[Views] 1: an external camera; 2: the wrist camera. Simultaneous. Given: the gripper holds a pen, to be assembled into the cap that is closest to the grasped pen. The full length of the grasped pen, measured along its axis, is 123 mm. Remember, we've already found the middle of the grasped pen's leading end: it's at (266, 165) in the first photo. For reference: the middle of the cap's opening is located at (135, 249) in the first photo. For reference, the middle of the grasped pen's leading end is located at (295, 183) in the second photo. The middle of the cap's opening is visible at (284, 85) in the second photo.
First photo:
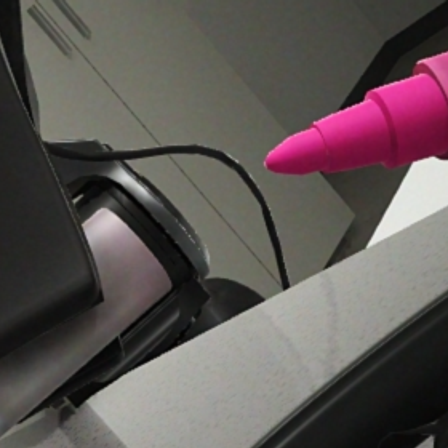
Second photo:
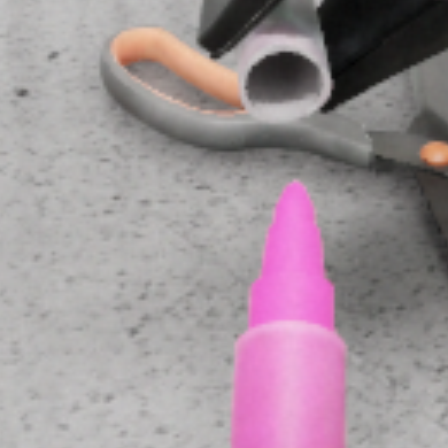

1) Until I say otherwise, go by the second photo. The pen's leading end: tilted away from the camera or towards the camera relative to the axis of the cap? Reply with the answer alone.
Towards
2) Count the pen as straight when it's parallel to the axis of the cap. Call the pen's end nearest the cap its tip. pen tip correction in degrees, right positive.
-9
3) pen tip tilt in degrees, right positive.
9
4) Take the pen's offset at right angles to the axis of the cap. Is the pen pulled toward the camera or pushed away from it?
pushed
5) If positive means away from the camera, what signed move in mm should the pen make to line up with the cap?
-2.9 mm
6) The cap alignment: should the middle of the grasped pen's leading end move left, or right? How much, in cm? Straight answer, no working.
0.06 cm right
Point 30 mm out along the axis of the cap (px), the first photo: (293, 115)
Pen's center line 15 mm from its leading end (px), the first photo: (365, 134)
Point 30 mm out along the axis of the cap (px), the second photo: (302, 199)
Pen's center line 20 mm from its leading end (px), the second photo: (291, 309)
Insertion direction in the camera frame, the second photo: [-0.11, -0.51, 0.85]
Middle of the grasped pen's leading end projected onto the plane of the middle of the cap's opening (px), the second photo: (282, 100)
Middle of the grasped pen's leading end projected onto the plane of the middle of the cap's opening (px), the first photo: (148, 265)
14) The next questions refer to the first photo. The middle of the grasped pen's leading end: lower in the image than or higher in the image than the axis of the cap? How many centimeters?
0.29 cm lower
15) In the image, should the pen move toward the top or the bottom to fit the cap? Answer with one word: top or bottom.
top
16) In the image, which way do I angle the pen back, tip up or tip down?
Tip down
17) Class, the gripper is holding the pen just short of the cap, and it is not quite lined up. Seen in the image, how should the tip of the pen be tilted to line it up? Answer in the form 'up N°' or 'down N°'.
down 24°
